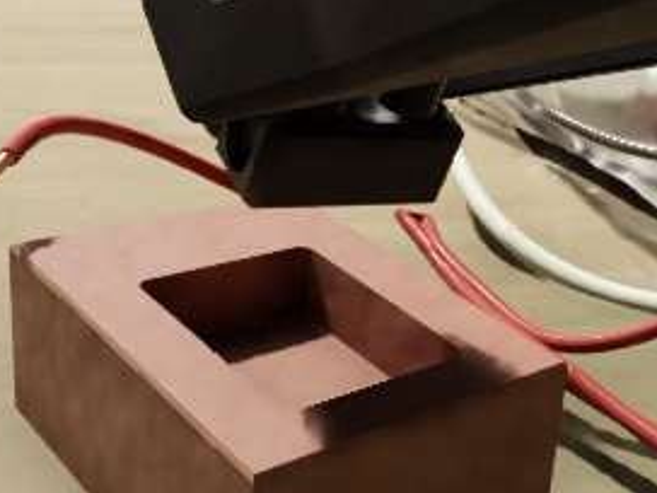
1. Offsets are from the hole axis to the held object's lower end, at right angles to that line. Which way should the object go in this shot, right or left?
It should go right.
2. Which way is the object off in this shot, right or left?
It's off to the left.
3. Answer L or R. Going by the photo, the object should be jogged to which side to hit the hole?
R
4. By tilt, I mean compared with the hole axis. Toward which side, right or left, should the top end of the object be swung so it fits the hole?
left
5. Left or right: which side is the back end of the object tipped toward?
Right
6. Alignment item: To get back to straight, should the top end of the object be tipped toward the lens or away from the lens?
The top end should be tipped 14° away from the lens.
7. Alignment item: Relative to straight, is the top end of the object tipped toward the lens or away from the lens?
The top end is tipped 14° toward the lens.
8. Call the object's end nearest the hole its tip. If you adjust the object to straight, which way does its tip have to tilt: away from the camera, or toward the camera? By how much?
Toward the camera, 14 degrees
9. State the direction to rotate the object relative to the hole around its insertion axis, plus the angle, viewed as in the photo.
counterclockwise, 8°
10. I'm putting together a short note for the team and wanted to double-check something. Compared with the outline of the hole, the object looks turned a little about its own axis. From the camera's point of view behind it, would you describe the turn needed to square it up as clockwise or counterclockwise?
Counterclockwise
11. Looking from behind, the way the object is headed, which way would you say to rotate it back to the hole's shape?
Counterclockwise.
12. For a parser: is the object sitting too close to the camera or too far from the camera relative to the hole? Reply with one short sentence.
It is too close to the camera.
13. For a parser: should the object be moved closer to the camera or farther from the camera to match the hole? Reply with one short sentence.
It should be moved farther from the camera.
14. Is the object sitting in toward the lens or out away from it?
in
